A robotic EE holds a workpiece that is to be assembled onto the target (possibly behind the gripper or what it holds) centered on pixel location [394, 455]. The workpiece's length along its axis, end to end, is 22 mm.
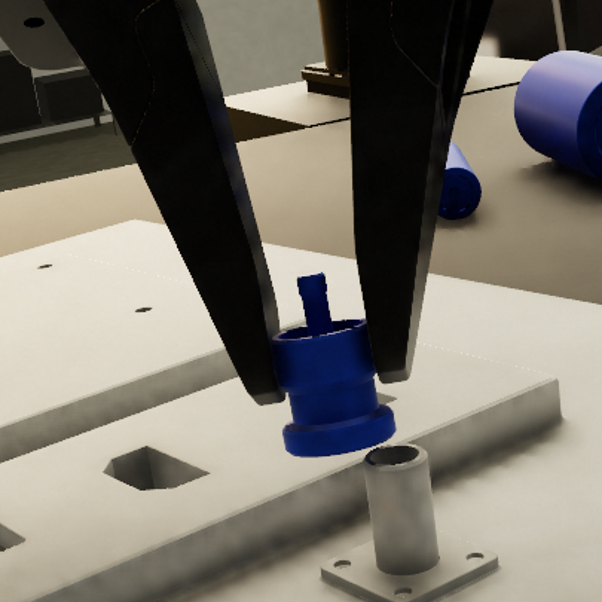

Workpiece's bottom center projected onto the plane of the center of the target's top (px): [343, 457]
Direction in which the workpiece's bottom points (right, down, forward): [0.19, 0.96, 0.19]
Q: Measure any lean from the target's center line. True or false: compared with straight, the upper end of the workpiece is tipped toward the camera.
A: False
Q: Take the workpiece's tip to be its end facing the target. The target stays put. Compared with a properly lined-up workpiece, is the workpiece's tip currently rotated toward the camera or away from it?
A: The tip is rotated 8.8° toward the camera.
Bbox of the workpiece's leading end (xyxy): [286, 427, 396, 458]
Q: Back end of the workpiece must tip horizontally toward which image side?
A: Right
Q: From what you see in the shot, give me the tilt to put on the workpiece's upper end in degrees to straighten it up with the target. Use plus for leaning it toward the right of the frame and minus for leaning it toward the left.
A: 2.8°
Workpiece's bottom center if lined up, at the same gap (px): [392, 440]
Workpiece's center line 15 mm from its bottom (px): [320, 328]
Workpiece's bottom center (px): [341, 442]
